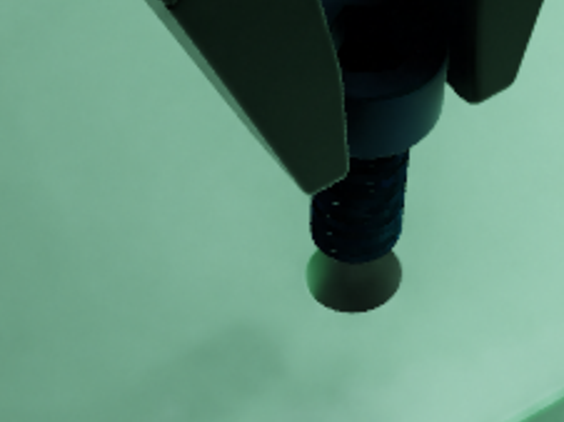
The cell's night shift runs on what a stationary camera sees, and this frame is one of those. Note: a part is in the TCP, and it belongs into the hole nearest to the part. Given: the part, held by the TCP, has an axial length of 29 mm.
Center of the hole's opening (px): (353, 273)
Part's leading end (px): (355, 228)
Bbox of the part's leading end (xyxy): [309, 191, 401, 266]
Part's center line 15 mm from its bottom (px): (361, 131)
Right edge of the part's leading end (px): (401, 228)
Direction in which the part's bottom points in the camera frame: [-0.09, 0.51, 0.86]
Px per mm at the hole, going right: 10.5
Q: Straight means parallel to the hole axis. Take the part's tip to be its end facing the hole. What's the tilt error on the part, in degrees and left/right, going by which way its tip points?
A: 4° left
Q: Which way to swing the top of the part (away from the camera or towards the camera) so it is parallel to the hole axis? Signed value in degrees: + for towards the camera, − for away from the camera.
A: -5
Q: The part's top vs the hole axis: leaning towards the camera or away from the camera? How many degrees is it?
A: Towards, 5°
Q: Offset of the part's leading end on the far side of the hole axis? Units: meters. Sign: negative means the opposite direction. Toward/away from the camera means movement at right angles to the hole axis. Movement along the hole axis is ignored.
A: -0.0042
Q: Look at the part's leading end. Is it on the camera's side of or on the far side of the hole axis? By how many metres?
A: Camera's side, 0.0042 m
